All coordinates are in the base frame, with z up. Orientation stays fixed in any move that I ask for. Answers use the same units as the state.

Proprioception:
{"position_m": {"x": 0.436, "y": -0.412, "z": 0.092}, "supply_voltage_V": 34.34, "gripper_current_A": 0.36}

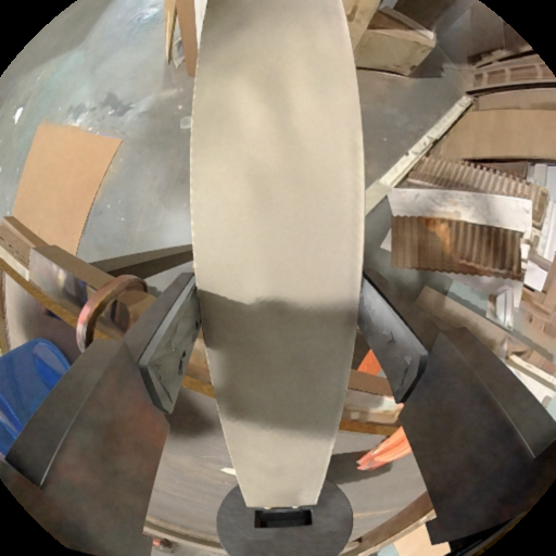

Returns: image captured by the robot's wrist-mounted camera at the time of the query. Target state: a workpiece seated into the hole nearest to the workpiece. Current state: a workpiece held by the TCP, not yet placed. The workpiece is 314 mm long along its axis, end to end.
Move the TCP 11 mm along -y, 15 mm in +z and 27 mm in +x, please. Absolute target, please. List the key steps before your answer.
Now at {"x": 0.436, "y": -0.412, "z": 0.092}
Move by {"x": 0.027, "y": -0.011, "z": 0.015}
x: 0.436 + 0.027 = 0.463
y: -0.412 - 0.011 = -0.423
z: 0.092 + 0.015 = 0.107
Answer: {"x": 0.463, "y": -0.423, "z": 0.107}

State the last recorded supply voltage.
34.34 V
